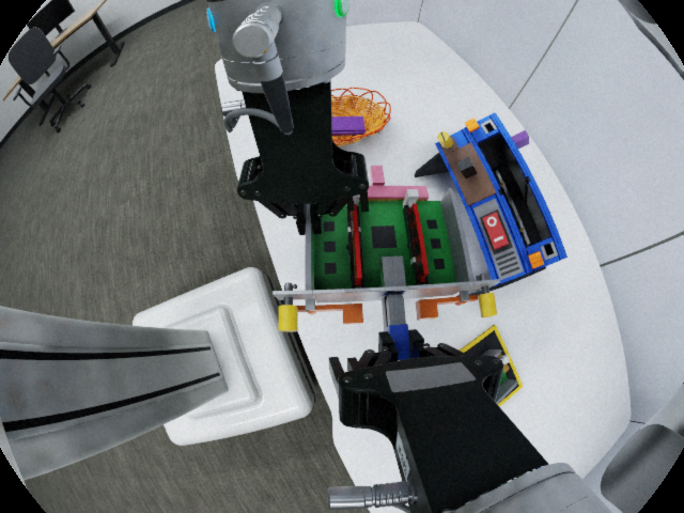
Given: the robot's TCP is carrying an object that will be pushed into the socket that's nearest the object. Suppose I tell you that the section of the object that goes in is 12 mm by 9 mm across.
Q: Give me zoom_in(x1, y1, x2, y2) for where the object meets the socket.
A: zoom_in(340, 240, 450, 350)
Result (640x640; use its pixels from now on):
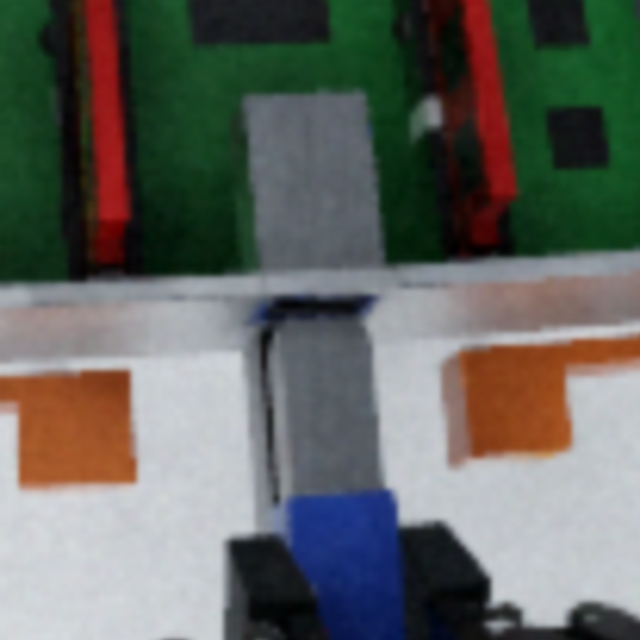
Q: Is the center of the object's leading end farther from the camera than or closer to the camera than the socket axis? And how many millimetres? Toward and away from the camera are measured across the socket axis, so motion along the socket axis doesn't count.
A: Hard to tell from this view: probably between 11.0 mm closer and 6.0 mm farther. I'd look again from closer, or from another side.
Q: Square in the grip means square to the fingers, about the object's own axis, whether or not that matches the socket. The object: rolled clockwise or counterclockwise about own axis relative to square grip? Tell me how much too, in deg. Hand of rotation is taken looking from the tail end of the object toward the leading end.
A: Hard to tell from this view: probably between 5° clockwise and 28° counterclockwise. A closer look or another angle would help.
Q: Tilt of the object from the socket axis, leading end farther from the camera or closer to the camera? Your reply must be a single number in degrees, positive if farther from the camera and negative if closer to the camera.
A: 1
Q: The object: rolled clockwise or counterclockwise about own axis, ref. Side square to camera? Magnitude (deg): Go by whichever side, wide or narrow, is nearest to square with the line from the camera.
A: Can't tell exactly from this view: probably between 35° clockwise and 3° clockwise. I'd look again from closer, or from another side.
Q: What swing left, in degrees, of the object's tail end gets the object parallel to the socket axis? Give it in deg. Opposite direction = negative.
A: 0
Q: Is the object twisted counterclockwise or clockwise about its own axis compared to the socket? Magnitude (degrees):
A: Unclear from this view: somewhere between 17° clockwise and 15° counterclockwise. I'd look again from closer, or from another side.
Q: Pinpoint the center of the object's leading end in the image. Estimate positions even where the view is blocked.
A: [316, 323]
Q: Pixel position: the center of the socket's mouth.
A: [316, 309]
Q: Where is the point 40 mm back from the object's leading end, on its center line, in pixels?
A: [341, 632]
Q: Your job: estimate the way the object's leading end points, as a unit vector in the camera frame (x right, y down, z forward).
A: [-0.04, -0.93, 0.37]
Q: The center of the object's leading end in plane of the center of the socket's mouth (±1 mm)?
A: no
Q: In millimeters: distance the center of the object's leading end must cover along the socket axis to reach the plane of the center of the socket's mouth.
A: 2.7 mm
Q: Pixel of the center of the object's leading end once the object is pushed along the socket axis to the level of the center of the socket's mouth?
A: [315, 302]
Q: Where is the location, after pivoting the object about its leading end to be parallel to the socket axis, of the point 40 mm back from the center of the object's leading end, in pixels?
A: [339, 632]
